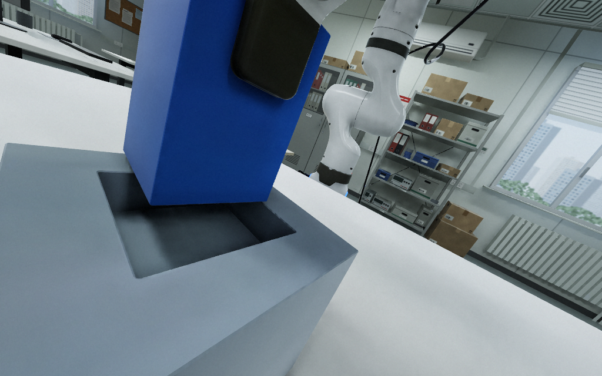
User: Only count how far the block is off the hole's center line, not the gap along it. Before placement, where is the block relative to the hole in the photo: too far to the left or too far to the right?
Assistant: It's too far to the left.
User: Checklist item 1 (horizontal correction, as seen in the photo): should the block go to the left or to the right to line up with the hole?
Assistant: Right
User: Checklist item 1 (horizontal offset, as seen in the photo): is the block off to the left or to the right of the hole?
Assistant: Left
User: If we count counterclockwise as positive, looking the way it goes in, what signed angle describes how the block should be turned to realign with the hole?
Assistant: 2°
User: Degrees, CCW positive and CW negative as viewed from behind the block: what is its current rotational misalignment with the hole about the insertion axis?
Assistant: -2°
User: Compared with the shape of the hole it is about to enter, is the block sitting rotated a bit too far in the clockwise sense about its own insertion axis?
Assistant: Yes
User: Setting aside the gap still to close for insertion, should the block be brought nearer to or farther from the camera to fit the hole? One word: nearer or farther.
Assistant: nearer
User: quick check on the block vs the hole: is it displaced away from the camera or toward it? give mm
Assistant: away from the camera, 19 mm
